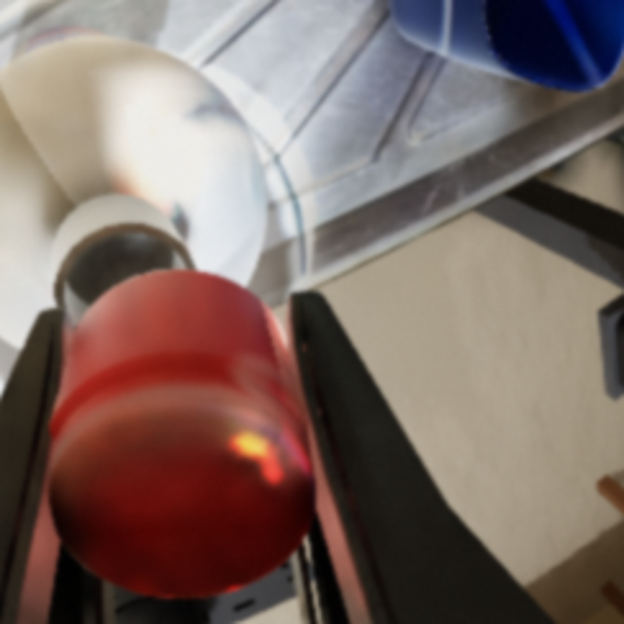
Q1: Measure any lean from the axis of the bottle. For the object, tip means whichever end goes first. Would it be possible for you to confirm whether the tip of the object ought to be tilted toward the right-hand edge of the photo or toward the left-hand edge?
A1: It ought to be tilted toward the left-hand edge.
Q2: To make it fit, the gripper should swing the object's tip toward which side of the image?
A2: Left
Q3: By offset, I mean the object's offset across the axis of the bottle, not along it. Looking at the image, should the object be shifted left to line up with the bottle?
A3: Yes
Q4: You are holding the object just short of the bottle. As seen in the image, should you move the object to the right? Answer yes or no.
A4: No
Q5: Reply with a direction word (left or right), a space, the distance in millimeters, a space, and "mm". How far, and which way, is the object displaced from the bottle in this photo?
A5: right 3.4 mm
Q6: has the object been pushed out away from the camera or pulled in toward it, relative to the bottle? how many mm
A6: pushed out away from the camera, 2.6 mm
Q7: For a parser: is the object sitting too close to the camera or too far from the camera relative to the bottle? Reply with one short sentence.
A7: It is too far from the camera.
